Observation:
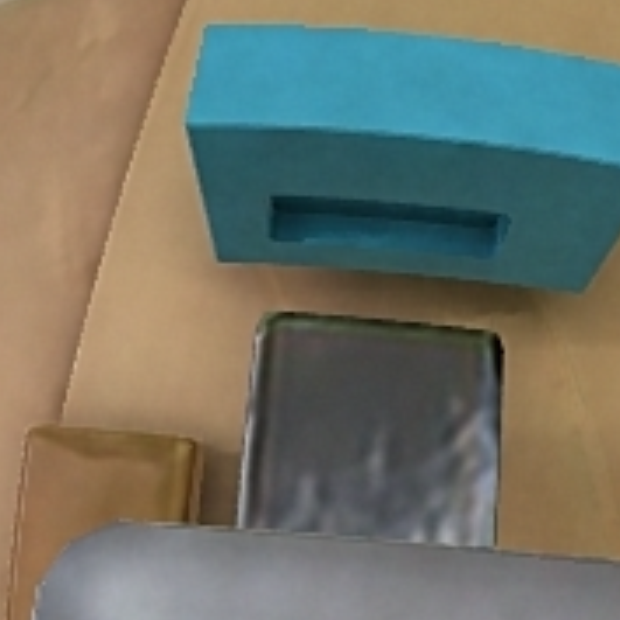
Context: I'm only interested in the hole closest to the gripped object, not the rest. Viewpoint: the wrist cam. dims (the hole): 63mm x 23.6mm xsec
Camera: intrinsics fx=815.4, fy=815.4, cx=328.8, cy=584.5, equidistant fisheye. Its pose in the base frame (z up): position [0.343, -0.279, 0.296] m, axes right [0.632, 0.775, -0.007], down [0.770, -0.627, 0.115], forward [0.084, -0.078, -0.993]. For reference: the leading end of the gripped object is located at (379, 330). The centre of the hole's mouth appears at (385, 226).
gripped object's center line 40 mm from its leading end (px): (368, 489)
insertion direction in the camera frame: [0.07, -0.99, 0.13]
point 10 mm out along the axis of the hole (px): (384, 258)
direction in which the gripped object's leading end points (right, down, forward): [0.08, -0.99, 0.07]
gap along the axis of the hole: 3.29 cm
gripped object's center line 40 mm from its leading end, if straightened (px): (370, 487)
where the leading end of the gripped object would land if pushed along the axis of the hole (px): (385, 218)
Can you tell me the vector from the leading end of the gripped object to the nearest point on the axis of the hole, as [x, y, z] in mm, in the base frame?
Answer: [0.9, -0.4, -3.8]
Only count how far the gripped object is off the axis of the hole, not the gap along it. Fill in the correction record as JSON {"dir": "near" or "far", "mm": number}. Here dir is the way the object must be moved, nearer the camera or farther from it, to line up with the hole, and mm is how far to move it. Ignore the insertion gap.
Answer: {"dir": "far", "mm": 3.9}
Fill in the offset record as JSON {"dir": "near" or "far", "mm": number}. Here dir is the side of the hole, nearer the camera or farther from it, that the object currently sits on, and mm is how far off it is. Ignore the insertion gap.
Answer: {"dir": "near", "mm": 3.9}
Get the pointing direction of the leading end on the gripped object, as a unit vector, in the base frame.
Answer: [-0.71, 0.68, -0.19]
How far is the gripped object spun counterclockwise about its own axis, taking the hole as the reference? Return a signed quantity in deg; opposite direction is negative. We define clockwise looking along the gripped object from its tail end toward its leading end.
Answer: 0
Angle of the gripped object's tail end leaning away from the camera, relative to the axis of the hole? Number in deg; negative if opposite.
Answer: 3
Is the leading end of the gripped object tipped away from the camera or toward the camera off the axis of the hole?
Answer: toward
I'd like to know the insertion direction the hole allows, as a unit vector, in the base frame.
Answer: [-0.71, 0.66, -0.24]
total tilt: 3°
